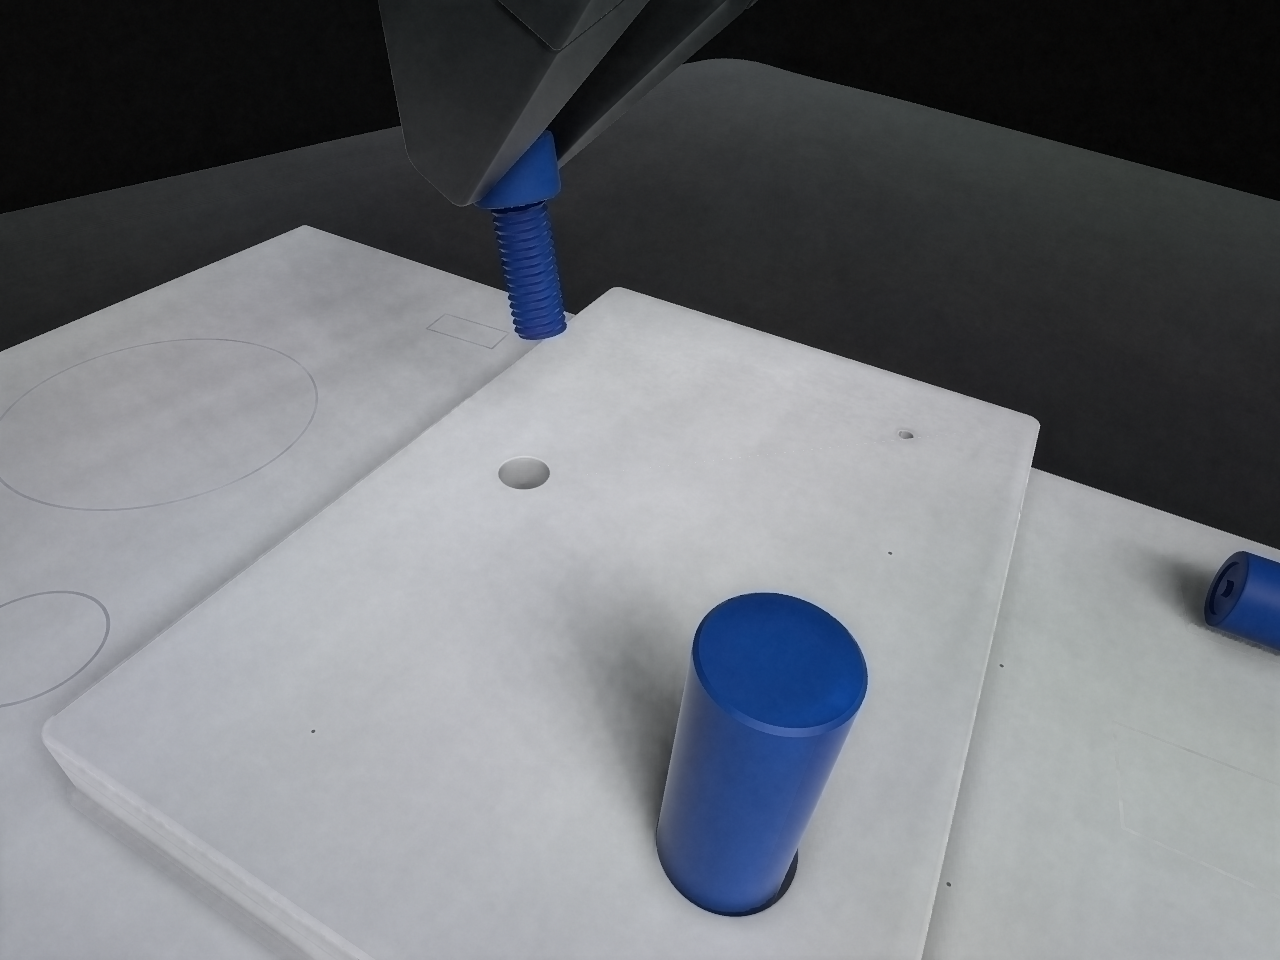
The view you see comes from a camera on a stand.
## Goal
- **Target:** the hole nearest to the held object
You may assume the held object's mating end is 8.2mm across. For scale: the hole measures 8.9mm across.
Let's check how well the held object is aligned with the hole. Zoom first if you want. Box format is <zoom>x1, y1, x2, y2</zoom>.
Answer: <zoom>230, 100, 780, 650</zoom>
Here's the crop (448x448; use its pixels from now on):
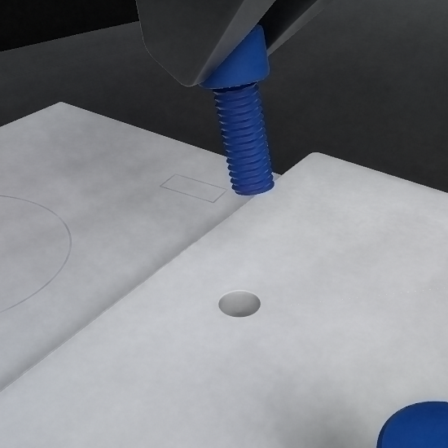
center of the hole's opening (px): (239,303)
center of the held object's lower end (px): (253,187)
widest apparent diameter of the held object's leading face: 42 px
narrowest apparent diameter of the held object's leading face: 15 px
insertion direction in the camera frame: [-0.08, 0.76, 0.64]
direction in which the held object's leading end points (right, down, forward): [0.11, 0.84, 0.54]
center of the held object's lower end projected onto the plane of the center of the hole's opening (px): (254,304)
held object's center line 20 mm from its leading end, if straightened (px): (253,85)
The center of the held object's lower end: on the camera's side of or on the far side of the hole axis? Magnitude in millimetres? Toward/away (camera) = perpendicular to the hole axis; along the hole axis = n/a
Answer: camera's side, 1 mm
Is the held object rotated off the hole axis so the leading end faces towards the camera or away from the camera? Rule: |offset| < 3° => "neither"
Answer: towards
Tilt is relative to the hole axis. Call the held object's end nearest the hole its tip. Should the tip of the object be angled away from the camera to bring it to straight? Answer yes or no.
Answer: yes
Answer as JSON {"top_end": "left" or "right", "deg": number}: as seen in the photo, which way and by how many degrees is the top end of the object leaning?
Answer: {"top_end": "left", "deg": 10.0}
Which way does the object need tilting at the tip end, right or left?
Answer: Left
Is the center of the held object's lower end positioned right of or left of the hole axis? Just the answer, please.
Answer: right
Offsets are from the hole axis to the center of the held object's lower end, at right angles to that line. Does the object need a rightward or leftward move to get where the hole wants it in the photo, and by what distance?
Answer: Leftward, 3 mm
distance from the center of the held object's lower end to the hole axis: 3 mm
